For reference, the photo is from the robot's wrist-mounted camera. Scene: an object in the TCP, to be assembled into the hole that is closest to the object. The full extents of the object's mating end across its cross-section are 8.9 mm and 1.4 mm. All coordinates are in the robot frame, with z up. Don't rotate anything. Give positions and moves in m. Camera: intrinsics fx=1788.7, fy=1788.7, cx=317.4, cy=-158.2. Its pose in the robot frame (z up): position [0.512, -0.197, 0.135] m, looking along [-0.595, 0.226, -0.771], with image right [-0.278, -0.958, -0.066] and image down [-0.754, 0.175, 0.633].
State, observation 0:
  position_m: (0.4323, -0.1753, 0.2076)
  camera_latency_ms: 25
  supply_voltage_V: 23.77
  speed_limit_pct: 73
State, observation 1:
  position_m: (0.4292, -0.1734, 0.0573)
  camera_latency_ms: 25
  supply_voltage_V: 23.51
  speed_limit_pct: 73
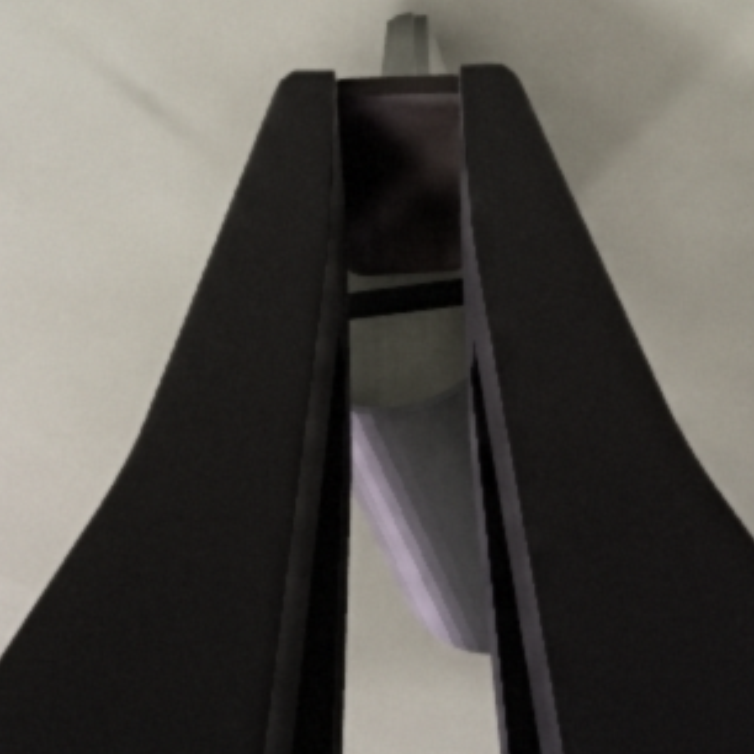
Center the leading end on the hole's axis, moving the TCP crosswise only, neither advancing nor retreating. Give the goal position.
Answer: (0.4292, -0.1717, 0.0572)
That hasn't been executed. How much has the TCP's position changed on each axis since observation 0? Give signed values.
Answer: (-0.0031, 0.0019, -0.1503)
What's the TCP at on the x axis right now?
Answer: 0.4292
